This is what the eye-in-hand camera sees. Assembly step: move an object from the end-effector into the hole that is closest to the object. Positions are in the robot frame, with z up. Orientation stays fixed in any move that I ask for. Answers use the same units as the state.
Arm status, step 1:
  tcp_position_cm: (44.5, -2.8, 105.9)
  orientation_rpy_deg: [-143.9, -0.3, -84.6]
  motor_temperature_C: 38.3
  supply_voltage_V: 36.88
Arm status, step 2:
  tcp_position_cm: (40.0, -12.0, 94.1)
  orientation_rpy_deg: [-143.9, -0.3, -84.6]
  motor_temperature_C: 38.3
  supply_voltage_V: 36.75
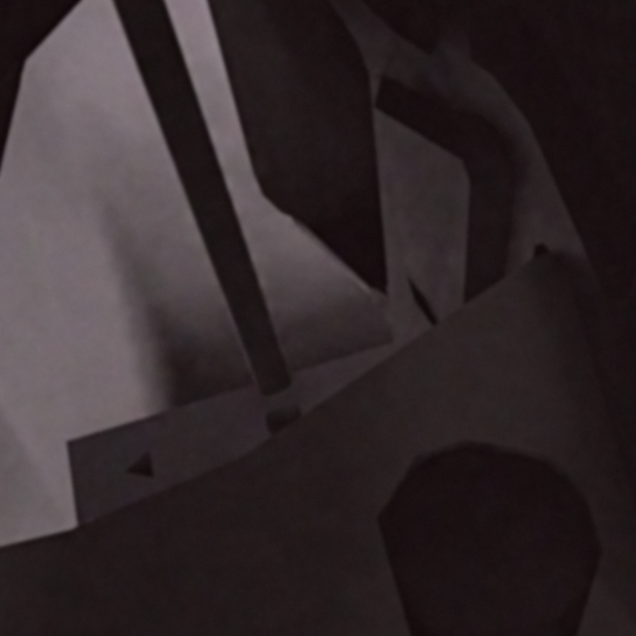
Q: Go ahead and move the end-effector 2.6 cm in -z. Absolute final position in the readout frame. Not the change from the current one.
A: (40.0, -12.0, 91.5)
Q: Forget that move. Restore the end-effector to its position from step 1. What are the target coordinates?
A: (44.5, -2.8, 105.9)
